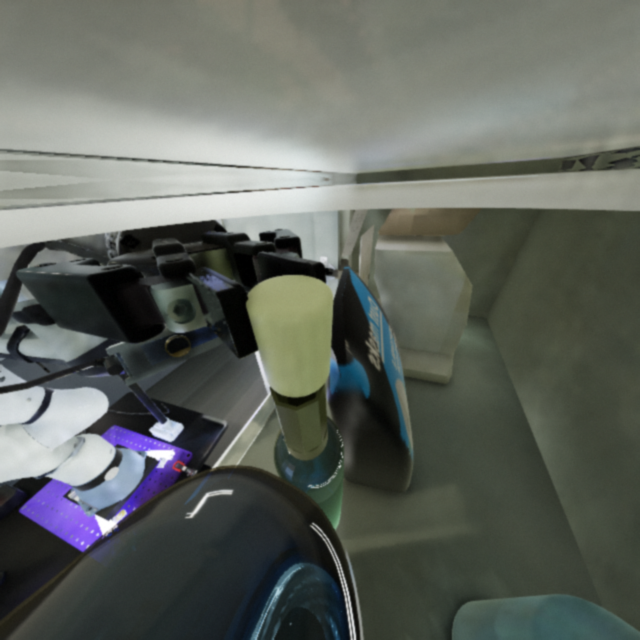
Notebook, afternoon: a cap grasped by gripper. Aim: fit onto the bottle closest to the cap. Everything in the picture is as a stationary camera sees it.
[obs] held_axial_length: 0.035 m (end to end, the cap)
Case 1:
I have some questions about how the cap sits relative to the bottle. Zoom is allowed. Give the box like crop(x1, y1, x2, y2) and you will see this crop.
crop(160, 260, 350, 450)
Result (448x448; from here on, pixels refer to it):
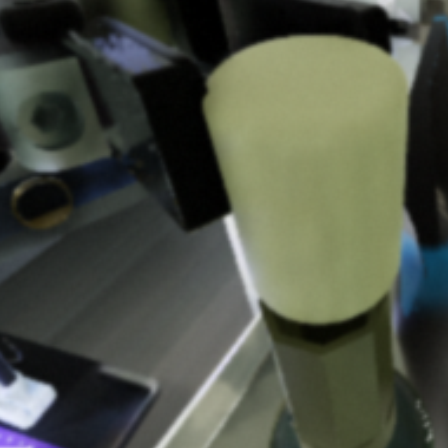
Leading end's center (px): [325, 258]
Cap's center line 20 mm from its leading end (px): [317, 164]
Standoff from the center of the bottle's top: 0.0030 m
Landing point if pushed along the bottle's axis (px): [327, 270]
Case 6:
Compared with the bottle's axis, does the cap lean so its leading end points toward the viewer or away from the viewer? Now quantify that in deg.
4° away
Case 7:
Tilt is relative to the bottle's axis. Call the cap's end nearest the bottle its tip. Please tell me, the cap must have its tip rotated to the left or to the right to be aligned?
To the right.
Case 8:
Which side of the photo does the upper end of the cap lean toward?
The right.
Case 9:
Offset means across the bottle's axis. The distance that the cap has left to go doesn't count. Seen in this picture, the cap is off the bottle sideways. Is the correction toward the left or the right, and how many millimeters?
Toward the left, 1.3 mm
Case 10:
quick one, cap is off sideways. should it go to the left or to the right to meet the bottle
to the left
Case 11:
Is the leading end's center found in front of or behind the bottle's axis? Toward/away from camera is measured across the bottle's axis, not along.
Behind
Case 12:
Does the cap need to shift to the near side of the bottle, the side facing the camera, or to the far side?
near
